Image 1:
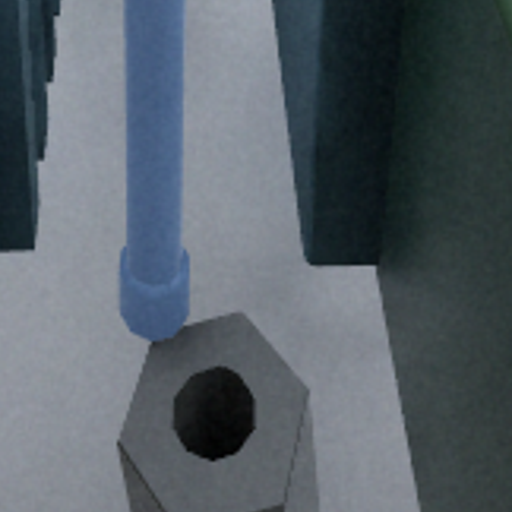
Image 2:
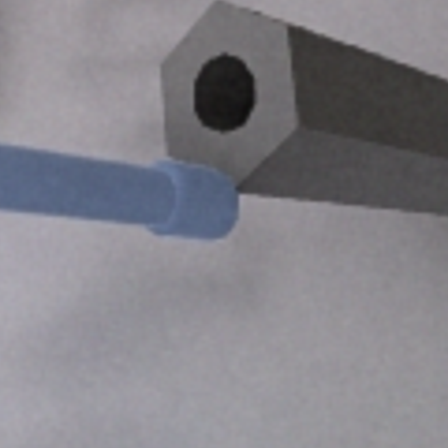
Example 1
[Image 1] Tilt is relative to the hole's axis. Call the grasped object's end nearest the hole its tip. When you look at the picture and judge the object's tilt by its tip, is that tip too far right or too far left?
The tip is too far left.
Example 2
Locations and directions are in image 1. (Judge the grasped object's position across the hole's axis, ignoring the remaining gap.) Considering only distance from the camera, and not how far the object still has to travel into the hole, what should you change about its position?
Move it closer to the camera
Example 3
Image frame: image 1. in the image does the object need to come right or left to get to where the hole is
right
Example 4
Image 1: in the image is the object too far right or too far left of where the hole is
too far left
